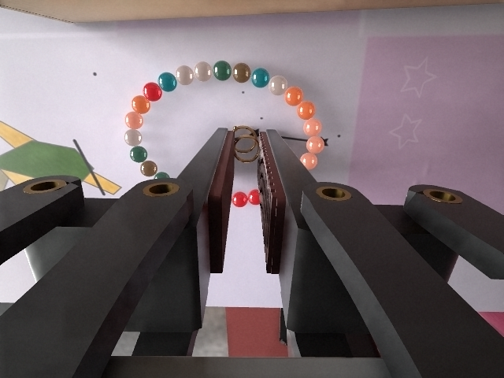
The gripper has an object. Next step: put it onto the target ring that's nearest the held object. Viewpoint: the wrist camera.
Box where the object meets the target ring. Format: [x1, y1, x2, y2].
[210, 100, 310, 200]
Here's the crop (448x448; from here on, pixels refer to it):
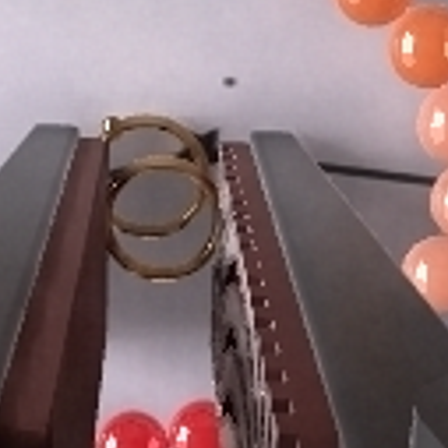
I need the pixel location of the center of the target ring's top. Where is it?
(144, 176)
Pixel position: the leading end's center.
(165, 214)
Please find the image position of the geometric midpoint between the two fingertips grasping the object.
(161, 247)
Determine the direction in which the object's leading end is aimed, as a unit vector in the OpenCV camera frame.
[-0.02, -0.40, 0.92]
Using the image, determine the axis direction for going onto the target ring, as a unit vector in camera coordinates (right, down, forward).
[0.05, -0.39, 0.92]
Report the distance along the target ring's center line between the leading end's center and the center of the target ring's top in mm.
Hard to tell from nearly end-on: roughly 0 to 4 mm. A look from the side would settle it.
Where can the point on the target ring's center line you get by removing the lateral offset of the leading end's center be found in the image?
(143, 179)
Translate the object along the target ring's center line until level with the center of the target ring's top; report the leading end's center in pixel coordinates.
(166, 211)
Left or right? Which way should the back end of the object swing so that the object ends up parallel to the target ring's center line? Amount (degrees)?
Can't tell exactly from this view: somewhere between 9.0° left and 19.0° right. A closer look or another angle would help.
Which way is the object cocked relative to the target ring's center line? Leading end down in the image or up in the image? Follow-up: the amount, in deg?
Can't tell exactly from this view: probably between 10.0° up and 18.0° down. A closer look or another angle would help.
